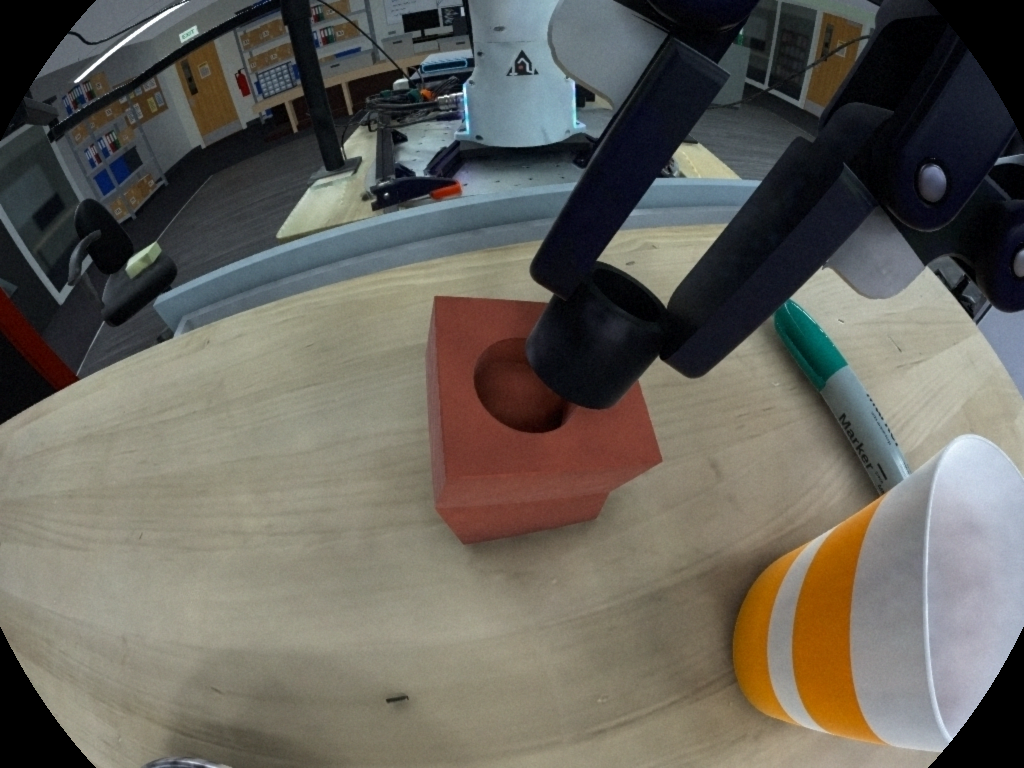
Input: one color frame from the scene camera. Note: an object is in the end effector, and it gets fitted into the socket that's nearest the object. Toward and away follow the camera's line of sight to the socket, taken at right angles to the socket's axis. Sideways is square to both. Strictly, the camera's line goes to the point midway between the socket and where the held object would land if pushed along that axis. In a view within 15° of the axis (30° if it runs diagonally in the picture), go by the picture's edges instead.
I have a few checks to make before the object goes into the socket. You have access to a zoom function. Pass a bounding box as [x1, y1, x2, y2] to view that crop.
[380, 220, 670, 510]
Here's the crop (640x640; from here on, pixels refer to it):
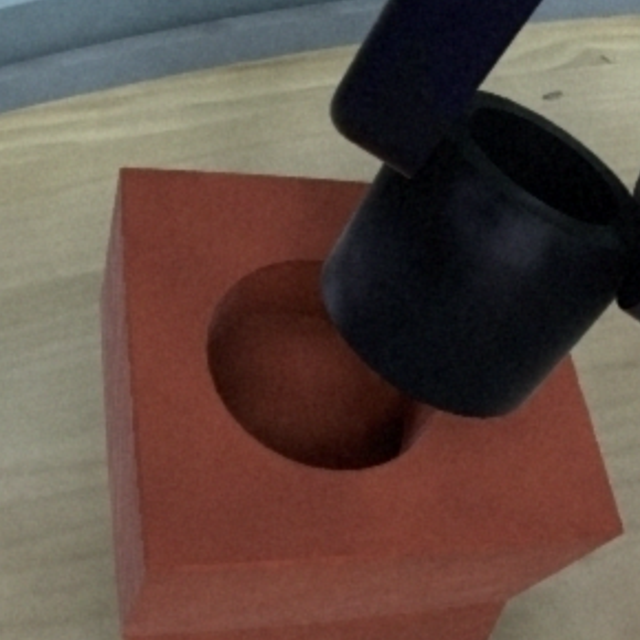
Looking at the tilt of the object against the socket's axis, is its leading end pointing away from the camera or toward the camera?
Toward
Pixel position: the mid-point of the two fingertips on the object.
(545, 165)
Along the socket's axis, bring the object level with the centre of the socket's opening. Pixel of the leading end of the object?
(376, 398)
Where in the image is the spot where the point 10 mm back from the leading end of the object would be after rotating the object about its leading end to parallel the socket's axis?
(485, 249)
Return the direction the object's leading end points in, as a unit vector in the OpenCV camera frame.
[-0.40, 0.65, 0.65]
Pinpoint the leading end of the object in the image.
(433, 321)
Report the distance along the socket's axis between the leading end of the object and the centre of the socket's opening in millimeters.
14 mm
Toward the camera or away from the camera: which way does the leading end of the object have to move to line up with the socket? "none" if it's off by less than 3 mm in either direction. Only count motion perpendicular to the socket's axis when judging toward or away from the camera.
none
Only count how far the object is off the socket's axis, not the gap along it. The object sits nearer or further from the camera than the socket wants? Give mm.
Nearer, 1 mm.
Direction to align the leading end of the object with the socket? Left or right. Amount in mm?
6 mm left
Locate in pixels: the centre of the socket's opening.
(328, 358)
